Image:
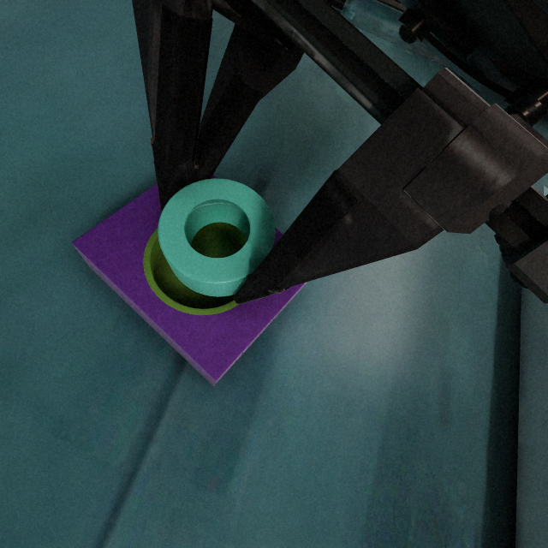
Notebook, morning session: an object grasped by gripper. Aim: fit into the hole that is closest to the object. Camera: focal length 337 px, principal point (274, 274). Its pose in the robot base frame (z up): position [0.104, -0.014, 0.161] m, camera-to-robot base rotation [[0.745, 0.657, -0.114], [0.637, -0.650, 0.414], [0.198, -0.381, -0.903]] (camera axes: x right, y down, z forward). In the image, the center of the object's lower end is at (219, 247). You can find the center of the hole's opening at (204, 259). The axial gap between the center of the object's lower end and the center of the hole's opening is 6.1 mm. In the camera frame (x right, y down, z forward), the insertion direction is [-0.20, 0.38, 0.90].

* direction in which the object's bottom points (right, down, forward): [-0.11, 0.31, 0.94]
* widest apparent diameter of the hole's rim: 105 px
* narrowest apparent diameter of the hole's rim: 93 px
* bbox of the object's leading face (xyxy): [167, 202, 270, 297]

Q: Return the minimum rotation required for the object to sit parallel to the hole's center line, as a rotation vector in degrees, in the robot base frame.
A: [-7, 1, 0]

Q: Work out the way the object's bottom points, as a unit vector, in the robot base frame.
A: [0.02, 0.12, -0.99]
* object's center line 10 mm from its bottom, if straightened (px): (221, 236)

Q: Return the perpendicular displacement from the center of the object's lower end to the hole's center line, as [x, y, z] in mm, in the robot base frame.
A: [-2.6, -6.4, 0.0]

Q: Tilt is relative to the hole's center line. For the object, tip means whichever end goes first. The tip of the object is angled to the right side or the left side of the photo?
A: It is angled to the right side.

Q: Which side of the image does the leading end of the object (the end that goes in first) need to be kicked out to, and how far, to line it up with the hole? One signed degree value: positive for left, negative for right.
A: 5°

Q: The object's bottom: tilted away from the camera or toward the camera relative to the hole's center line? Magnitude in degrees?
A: 4° away

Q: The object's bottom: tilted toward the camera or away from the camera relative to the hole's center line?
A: away

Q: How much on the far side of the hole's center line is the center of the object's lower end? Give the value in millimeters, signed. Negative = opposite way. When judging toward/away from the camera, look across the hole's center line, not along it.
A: 3.1

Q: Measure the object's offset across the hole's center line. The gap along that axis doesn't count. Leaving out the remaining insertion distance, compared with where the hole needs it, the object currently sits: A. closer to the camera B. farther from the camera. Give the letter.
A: B
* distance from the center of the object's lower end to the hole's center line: 6.9 mm
